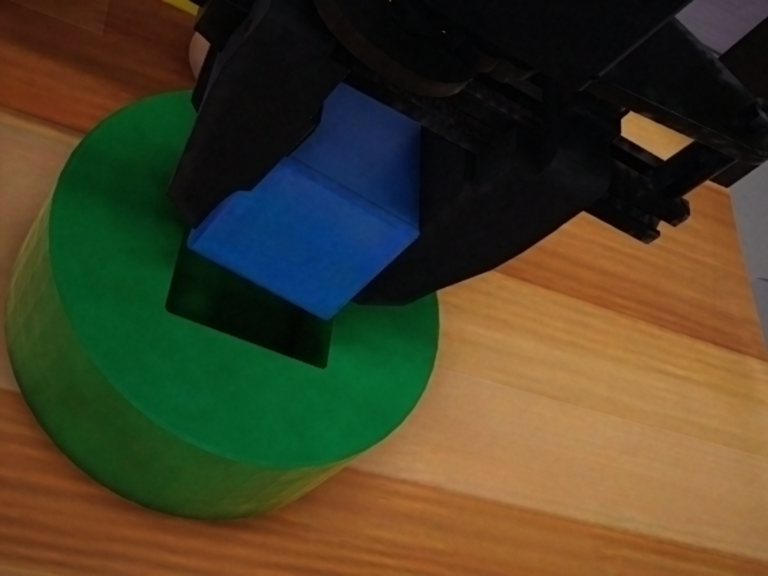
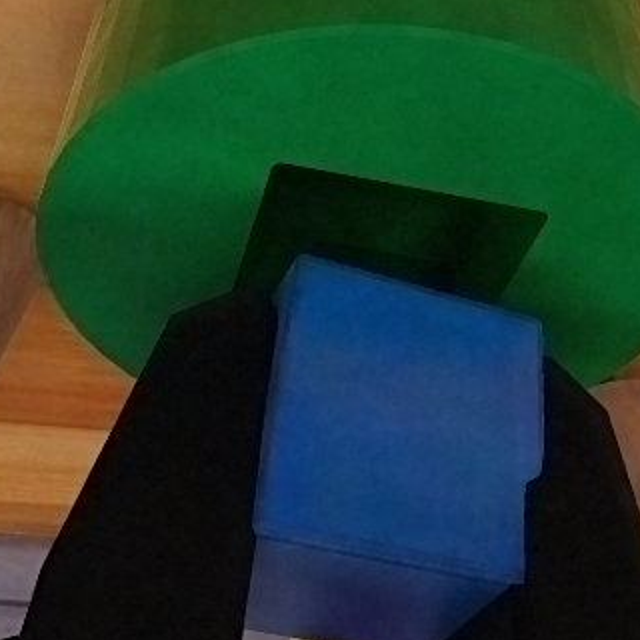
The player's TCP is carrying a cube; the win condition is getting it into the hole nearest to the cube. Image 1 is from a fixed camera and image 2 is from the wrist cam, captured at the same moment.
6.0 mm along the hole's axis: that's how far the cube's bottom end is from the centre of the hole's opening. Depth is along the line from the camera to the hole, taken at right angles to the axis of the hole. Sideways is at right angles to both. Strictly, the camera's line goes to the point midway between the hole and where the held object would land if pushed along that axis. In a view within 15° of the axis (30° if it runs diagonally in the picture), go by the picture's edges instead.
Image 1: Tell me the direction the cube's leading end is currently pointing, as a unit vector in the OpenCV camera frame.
[-0.56, 0.50, 0.66]
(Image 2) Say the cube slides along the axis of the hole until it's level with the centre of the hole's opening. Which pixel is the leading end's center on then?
(375, 301)
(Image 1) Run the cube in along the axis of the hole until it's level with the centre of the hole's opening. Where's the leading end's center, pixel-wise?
(259, 241)
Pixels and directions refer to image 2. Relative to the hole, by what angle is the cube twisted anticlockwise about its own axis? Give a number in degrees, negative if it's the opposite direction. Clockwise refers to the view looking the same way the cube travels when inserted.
-6
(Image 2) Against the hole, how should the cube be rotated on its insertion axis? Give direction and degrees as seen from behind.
Anticlockwise 6°
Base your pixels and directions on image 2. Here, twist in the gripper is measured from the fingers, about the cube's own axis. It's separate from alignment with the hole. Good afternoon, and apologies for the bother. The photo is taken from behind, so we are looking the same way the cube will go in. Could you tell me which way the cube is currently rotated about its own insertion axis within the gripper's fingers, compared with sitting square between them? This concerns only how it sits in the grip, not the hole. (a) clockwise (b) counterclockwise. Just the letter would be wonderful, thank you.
a
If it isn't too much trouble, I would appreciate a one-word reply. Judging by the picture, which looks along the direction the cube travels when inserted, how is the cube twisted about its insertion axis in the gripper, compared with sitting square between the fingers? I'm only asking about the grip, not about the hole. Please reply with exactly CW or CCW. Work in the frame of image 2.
CW
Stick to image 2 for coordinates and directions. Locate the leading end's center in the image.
(374, 345)
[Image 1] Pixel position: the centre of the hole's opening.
(262, 264)
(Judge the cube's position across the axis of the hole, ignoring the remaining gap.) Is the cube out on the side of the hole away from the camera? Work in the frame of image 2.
Yes
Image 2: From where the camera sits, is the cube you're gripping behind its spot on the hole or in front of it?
Behind
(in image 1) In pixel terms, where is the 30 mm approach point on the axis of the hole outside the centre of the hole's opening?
(339, 178)
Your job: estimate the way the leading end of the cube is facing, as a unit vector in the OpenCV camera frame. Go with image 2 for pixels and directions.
[0.06, -0.74, 0.67]
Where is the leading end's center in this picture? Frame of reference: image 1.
(273, 225)
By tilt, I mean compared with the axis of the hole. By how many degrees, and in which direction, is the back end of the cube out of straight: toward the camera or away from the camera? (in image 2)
4°, away from the camera
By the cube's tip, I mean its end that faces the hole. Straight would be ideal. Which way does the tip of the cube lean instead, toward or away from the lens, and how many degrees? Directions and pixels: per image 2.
Toward the lens, 4°
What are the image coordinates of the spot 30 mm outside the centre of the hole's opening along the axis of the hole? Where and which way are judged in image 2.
(372, 528)
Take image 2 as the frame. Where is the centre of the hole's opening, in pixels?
(374, 277)
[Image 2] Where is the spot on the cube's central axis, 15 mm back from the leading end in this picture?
(362, 470)
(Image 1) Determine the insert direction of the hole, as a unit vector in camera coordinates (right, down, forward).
[-0.50, 0.45, 0.74]
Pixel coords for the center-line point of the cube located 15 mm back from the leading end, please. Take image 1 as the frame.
(316, 178)
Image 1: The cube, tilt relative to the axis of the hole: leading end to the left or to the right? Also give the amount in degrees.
1° left
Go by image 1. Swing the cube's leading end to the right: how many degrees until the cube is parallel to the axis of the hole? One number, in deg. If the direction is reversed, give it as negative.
1
